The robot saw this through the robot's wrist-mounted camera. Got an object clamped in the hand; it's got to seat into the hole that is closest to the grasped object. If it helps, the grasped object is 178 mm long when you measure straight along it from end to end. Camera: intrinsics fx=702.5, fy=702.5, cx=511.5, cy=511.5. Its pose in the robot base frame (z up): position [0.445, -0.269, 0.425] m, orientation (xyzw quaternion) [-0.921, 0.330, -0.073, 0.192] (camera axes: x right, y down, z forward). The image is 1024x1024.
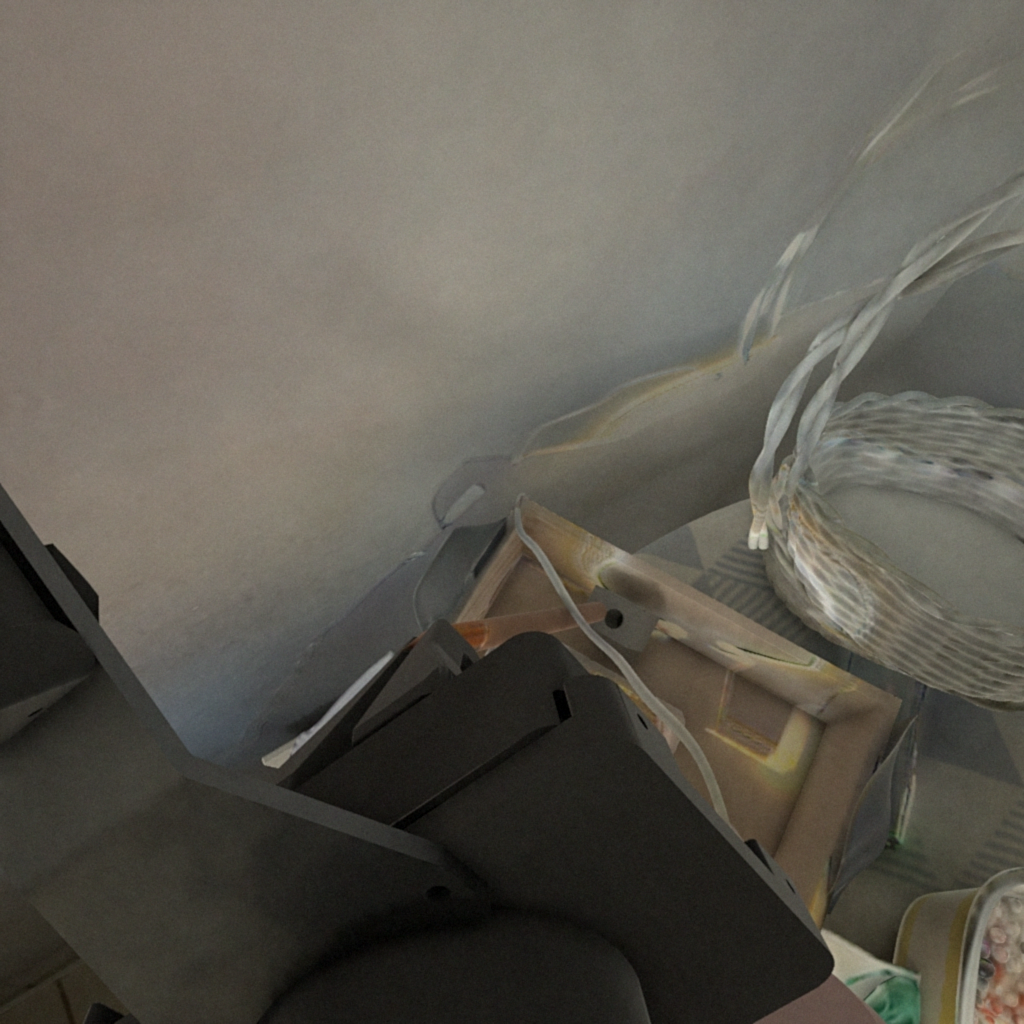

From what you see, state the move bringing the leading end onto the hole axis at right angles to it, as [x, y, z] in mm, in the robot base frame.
[-1.8, 2.5, -1.6]
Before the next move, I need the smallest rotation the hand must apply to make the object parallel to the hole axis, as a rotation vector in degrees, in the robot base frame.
[-11, 2, -6]
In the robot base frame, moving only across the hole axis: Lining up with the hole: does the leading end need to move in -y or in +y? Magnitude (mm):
+y, 2 mm
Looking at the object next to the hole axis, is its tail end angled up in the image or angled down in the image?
down
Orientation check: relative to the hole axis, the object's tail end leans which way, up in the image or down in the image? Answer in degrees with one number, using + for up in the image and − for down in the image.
-8.3
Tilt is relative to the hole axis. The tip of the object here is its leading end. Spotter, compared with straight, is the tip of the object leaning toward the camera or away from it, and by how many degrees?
Away from the camera, 9.6°
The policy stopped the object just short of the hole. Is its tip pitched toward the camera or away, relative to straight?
Its tip is pitched away from the camera.
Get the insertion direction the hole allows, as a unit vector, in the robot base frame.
[0.45, -0.24, -0.86]
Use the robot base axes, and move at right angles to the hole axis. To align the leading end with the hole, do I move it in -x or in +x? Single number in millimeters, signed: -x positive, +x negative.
+2
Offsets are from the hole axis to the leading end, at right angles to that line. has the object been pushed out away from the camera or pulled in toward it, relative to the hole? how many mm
pulled in toward the camera, 3 mm
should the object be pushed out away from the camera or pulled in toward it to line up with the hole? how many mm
pushed out away from the camera, 3 mm
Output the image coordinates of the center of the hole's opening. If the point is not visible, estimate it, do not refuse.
(613, 618)
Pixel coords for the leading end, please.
(597, 611)
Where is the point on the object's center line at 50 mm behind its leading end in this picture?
(564, 618)
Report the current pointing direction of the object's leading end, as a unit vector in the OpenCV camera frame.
[0.39, 0.07, 0.92]
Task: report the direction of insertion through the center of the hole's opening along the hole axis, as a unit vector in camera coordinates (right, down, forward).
[0.49, 0.25, 0.83]
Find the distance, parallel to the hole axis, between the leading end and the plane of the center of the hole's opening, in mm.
30 mm
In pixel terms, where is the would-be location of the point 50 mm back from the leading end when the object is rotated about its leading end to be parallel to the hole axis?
(551, 595)
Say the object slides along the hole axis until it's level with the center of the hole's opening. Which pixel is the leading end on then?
(620, 619)
